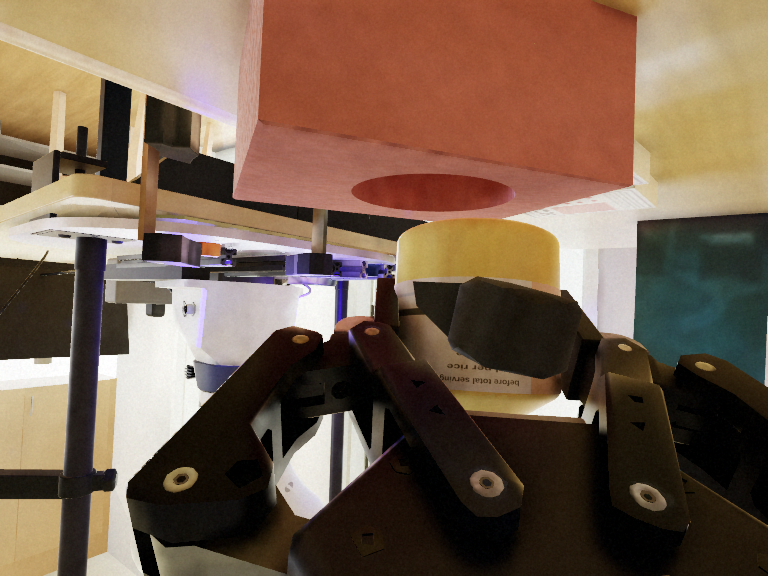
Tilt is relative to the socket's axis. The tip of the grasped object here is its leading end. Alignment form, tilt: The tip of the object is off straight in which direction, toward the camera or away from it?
The tip is off straight by 7° away from the camera.
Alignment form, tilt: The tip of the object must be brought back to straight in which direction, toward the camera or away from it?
The tip must be brought back 7° toward the camera.
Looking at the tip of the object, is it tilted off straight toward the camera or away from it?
Away
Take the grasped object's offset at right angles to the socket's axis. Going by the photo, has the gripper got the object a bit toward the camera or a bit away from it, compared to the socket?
A bit toward the camera, 2.6 mm.
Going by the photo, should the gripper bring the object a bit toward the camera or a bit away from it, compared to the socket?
A bit away from the camera, 2.6 mm.
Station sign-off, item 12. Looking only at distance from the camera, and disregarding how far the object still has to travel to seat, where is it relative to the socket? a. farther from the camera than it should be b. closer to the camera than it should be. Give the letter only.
b
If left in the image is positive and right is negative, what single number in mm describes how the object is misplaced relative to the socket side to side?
-15.9 mm
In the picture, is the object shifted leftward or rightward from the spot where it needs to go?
It's shifted rightward.
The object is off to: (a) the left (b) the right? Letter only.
b
